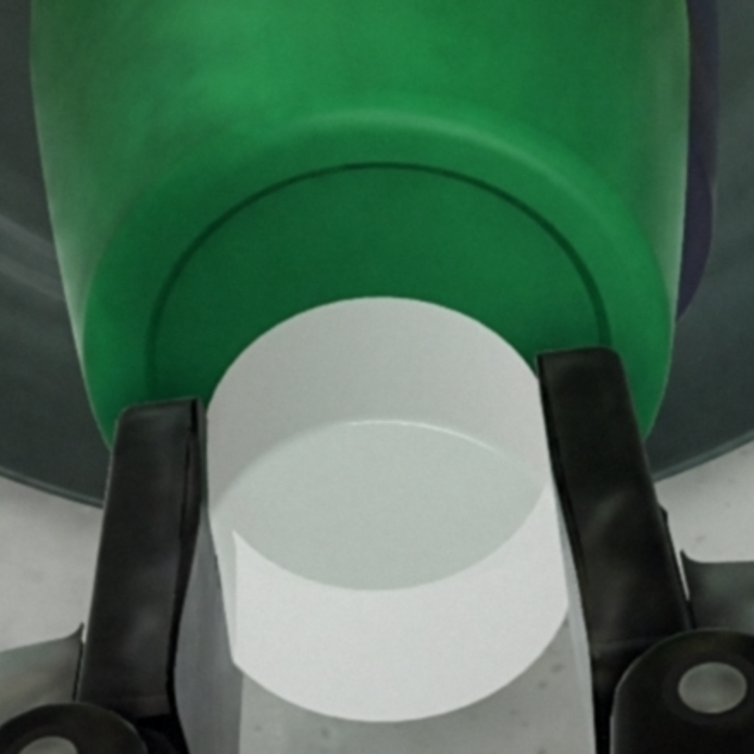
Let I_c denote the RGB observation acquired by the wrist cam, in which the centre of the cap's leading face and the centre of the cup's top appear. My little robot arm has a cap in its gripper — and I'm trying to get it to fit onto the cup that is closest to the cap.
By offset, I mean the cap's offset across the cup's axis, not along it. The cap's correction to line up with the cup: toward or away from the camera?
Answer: Toward
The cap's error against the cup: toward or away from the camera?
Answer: Away
